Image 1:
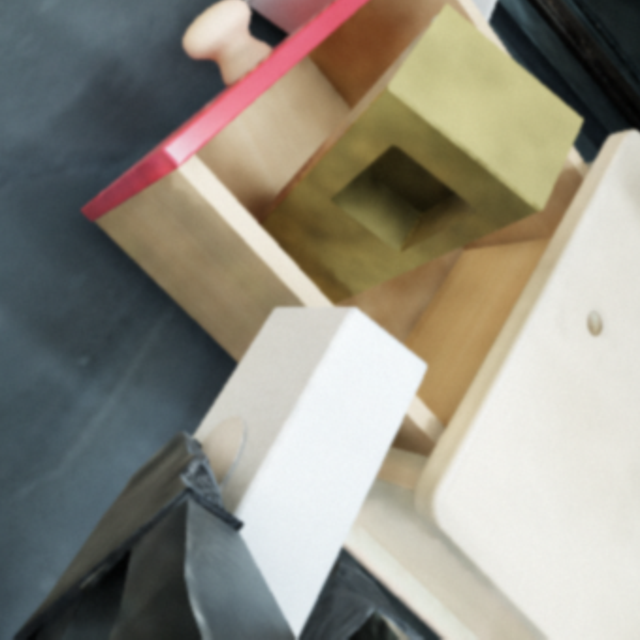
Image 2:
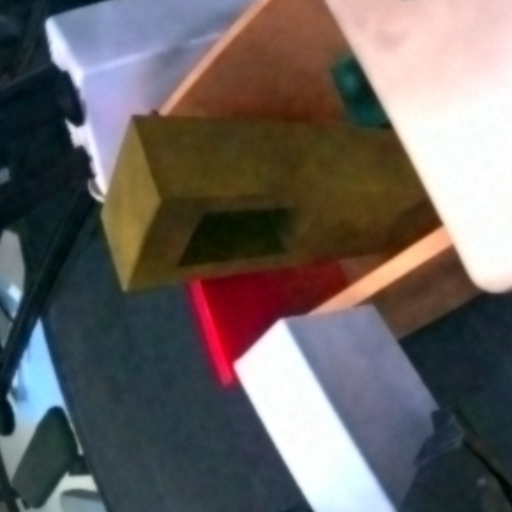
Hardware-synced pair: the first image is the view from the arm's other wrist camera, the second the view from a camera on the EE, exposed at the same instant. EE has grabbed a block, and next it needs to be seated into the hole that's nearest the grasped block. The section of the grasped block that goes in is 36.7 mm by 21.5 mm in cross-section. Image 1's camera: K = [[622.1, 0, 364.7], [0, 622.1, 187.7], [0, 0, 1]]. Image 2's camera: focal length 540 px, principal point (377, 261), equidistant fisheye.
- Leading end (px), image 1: (346, 332)
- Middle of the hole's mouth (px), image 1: (396, 204)
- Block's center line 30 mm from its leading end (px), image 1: (272, 464)
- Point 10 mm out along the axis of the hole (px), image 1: (377, 235)
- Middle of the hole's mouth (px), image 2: (250, 235)
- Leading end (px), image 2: (306, 332)
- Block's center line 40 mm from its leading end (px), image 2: (388, 470)
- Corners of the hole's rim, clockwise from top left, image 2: (202, 213), (324, 205), (288, 253), (175, 267)
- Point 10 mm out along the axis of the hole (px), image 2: (264, 264)
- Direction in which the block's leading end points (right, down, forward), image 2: [-0.52, -0.79, 0.32]
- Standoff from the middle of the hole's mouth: 34.1 mm
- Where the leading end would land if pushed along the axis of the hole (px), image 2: (254, 225)
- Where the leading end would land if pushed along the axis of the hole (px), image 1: (414, 215)
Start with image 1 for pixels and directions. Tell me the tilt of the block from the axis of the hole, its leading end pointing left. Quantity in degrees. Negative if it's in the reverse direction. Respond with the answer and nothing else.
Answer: 1
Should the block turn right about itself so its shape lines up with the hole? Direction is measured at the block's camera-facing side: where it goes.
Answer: No
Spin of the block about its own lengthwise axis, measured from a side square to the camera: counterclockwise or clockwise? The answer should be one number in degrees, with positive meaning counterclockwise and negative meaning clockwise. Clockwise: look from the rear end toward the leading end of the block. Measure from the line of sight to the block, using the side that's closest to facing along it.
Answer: -27
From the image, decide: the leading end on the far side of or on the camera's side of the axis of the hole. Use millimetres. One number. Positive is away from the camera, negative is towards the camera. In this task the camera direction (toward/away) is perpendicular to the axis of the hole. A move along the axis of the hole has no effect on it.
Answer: 0.1
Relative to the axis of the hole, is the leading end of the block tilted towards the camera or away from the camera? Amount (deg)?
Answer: Towards, 3 degrees
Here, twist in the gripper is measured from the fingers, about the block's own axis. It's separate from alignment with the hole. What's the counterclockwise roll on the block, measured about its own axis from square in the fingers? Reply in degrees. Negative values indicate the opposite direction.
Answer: 9
